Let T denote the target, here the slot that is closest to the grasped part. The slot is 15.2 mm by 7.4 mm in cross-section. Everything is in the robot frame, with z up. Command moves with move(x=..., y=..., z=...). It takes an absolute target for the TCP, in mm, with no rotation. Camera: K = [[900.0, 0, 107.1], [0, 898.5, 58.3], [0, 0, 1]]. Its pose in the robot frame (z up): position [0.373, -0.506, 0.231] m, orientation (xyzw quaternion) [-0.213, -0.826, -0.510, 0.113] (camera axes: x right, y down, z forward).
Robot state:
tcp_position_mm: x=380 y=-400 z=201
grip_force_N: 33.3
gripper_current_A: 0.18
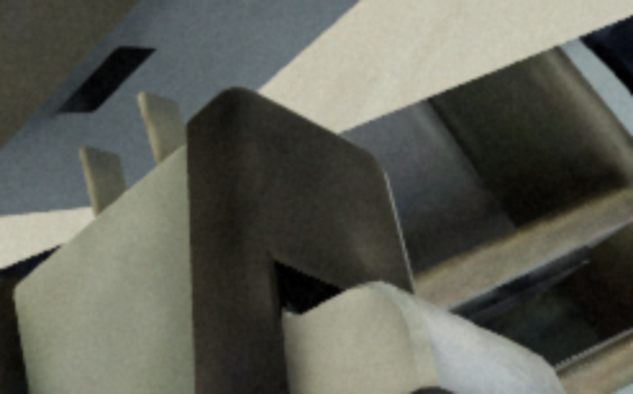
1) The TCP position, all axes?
x=380 y=-400 z=201
